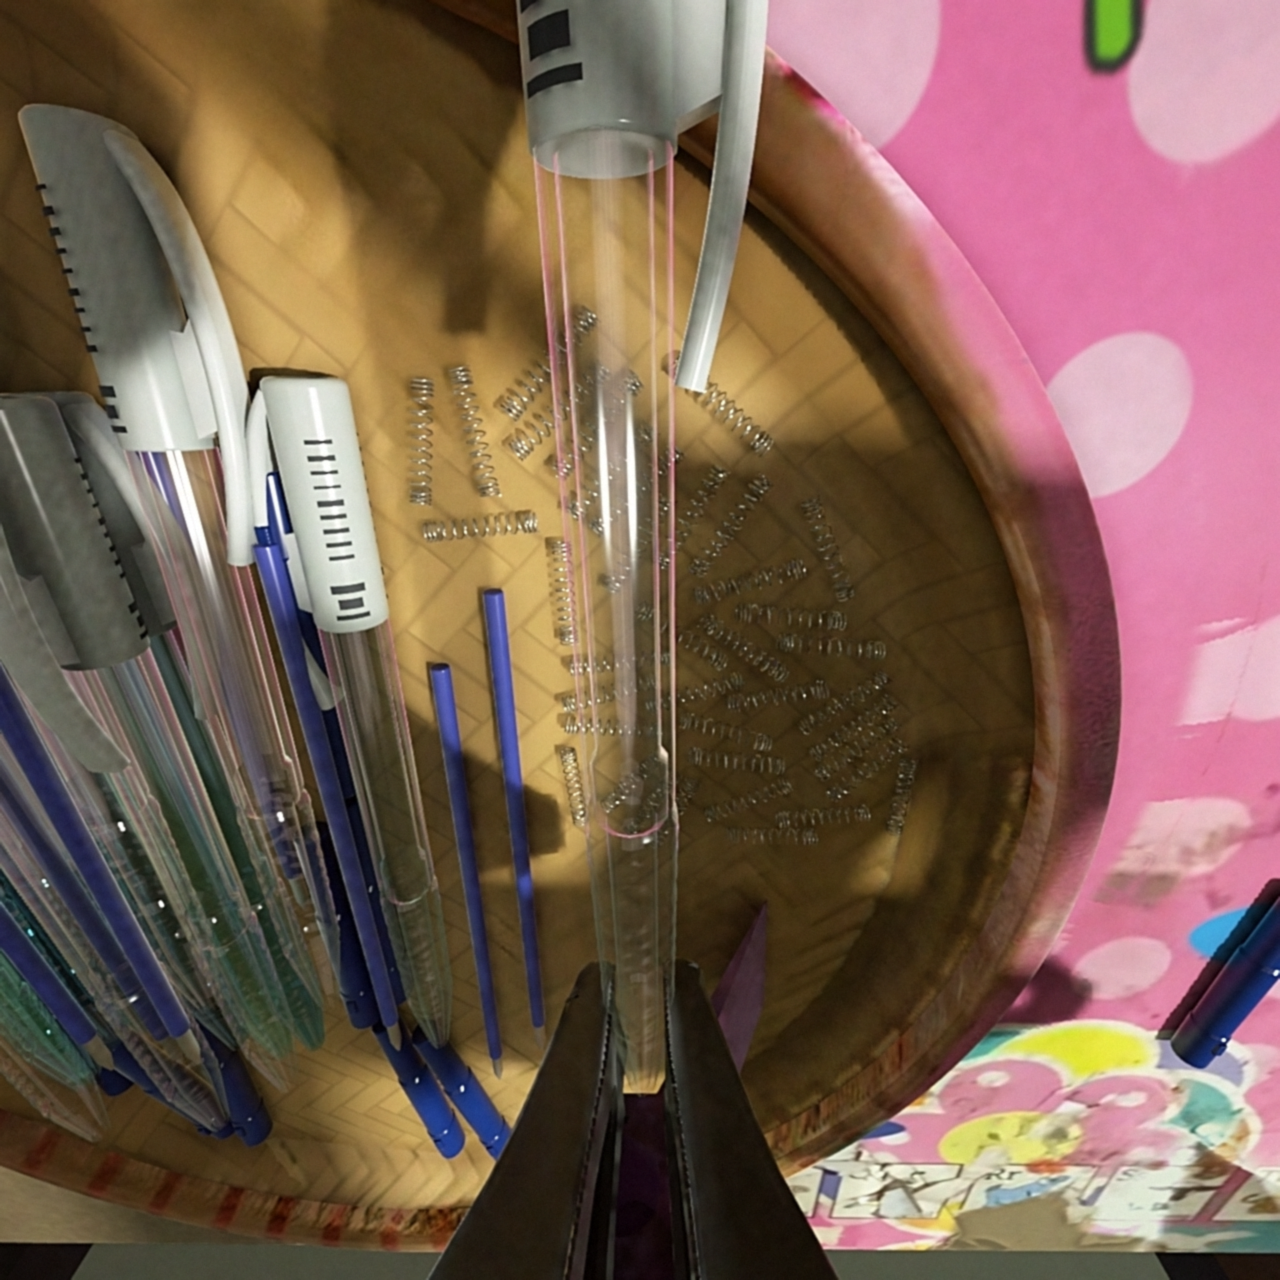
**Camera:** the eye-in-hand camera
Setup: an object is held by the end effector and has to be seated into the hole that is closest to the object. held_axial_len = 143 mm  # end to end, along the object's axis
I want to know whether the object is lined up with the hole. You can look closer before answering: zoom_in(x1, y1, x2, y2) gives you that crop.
zoom_in(490, 850, 920, 1280)
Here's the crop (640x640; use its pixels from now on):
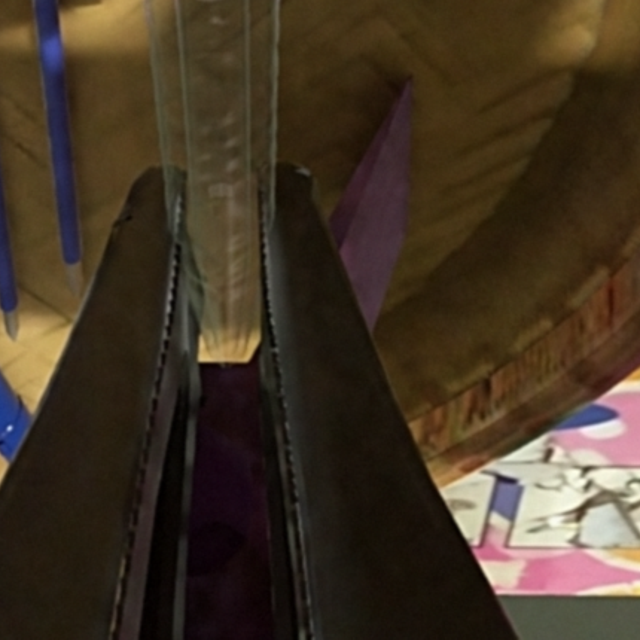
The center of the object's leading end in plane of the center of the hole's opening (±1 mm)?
No
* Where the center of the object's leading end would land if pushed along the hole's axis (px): (231, 382)
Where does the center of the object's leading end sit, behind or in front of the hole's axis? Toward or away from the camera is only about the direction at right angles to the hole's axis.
Behind
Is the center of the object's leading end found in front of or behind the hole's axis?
Behind
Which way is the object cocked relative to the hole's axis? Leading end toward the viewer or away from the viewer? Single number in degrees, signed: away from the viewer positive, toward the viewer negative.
-1
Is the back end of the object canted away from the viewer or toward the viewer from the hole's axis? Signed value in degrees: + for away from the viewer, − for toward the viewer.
1
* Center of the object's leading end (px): (226, 344)
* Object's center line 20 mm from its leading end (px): (222, 213)
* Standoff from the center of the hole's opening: 7 mm
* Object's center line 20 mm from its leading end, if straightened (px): (210, 219)
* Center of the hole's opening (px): (197, 496)
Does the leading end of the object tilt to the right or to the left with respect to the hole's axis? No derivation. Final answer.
Left
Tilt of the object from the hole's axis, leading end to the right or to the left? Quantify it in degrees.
3° left
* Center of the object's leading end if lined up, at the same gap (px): (190, 459)
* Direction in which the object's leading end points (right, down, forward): [0.02, 0.91, 0.41]
